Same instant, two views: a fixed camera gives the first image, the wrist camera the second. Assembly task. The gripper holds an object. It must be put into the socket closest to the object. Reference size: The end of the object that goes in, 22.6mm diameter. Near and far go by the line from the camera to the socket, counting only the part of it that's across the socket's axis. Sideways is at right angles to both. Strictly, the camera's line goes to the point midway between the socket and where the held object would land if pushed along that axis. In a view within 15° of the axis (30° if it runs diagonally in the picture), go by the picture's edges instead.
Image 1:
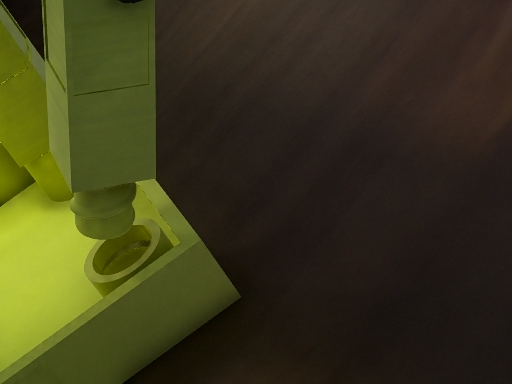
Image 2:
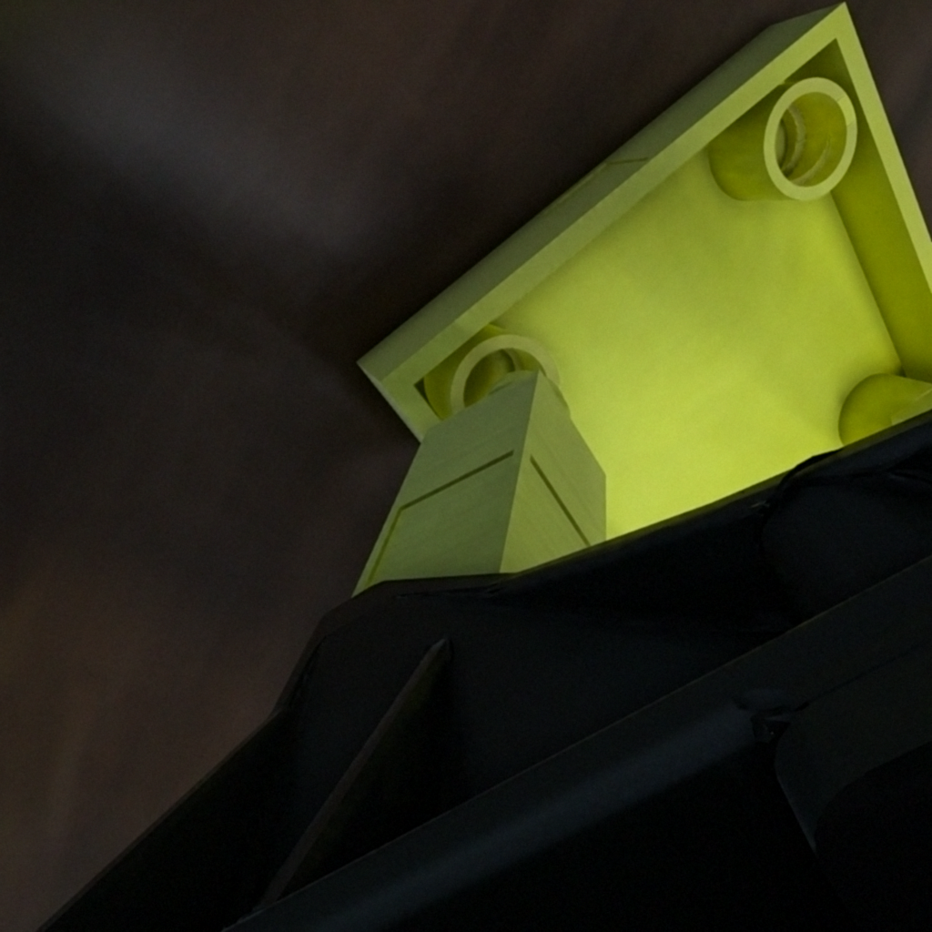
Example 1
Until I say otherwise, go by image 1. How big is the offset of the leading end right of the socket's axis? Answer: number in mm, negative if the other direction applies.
0.4
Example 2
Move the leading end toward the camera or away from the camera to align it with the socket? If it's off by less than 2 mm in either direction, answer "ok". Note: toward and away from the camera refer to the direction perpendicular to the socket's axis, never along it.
ok
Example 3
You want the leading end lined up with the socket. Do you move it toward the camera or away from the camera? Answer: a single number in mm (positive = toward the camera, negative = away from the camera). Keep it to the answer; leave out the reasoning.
0.7
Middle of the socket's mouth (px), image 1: (121, 249)
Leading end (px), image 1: (104, 224)
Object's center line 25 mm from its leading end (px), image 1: (102, 164)
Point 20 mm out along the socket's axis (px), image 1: (93, 211)
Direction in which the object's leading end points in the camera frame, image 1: [-0.03, 0.84, 0.54]
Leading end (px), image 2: (525, 406)
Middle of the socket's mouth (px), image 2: (506, 393)
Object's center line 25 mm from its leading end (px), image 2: (515, 450)
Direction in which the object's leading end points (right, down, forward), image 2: [0.15, -0.47, 0.87]
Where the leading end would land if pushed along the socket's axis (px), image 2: (507, 396)
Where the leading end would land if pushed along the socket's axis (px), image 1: (122, 248)
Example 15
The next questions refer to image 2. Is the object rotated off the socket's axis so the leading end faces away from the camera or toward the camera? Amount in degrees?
Away, 19°
